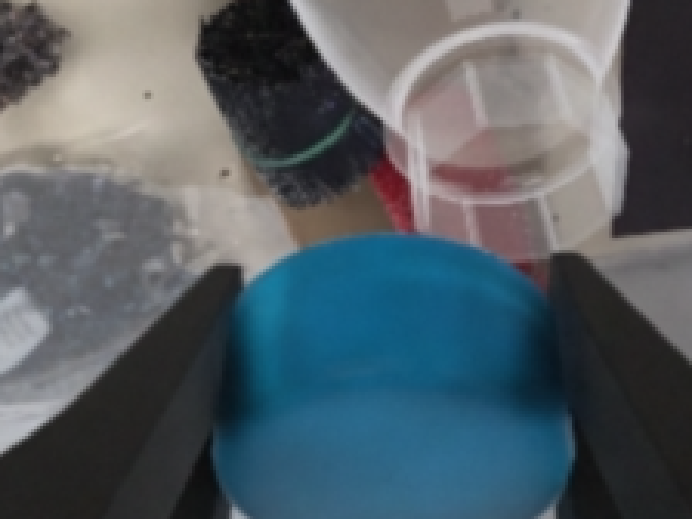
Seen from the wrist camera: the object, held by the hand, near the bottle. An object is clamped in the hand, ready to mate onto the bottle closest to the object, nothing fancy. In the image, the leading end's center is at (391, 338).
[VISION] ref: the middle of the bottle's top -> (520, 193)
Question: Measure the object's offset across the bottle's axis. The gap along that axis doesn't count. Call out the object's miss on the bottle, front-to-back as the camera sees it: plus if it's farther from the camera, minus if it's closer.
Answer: -8 mm

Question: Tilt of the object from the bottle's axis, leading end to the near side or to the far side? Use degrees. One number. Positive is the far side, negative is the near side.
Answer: 0

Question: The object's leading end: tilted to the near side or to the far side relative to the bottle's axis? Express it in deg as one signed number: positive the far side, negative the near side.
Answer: 0

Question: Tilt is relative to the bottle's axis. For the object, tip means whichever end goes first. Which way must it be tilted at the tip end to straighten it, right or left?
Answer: left

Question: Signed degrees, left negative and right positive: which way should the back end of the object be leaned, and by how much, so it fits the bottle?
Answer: +5°
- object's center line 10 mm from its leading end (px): (392, 435)
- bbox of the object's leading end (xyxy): [227, 230, 557, 429]
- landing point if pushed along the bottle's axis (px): (373, 171)
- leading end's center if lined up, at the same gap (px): (563, 358)
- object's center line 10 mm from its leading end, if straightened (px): (402, 433)
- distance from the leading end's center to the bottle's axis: 18 mm
